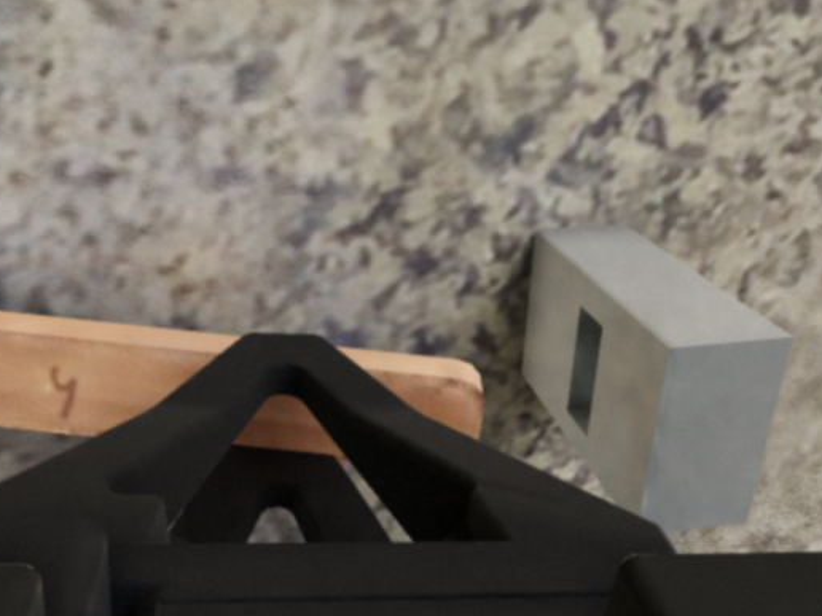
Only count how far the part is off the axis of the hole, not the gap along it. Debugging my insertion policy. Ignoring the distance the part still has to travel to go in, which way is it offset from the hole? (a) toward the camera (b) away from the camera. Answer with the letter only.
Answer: a

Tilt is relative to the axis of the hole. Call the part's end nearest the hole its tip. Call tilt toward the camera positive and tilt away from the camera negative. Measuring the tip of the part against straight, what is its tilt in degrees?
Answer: +8°

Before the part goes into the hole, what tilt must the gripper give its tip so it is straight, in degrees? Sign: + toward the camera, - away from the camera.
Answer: -8°

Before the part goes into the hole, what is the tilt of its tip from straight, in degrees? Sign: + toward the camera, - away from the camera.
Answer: +8°

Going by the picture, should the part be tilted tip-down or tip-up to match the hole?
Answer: tip-up

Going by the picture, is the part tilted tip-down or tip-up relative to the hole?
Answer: tip-down

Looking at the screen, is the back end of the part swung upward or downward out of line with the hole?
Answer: upward

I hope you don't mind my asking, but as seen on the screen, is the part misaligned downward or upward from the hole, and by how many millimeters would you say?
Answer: Downward, 7 mm
